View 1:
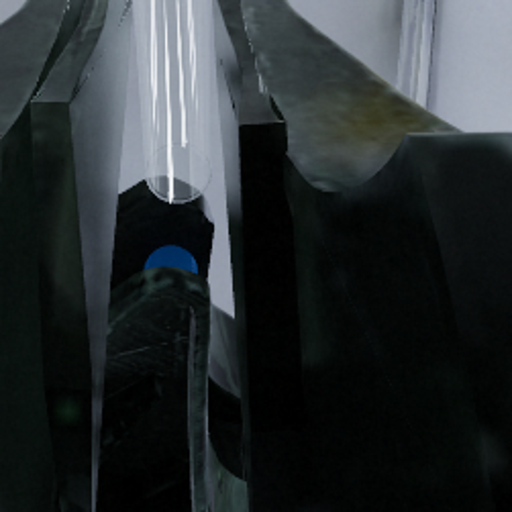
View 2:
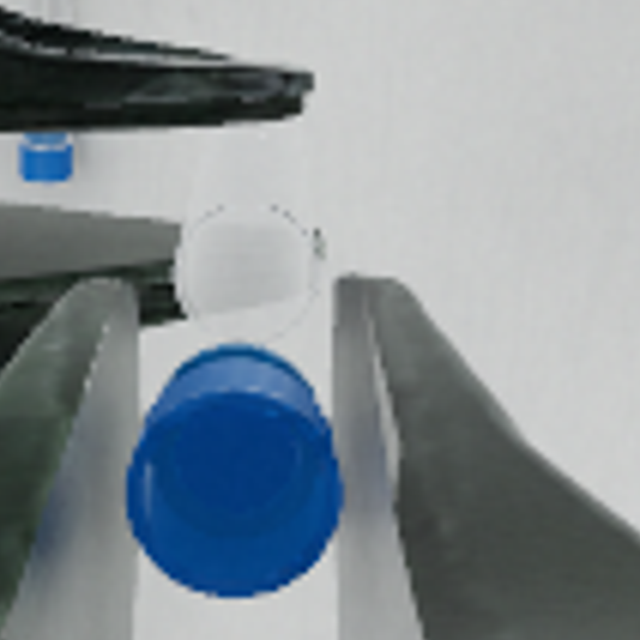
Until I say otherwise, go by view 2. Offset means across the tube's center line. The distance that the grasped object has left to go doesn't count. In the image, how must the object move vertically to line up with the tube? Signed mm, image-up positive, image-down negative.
+2.4 mm

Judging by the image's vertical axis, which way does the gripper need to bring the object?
Up
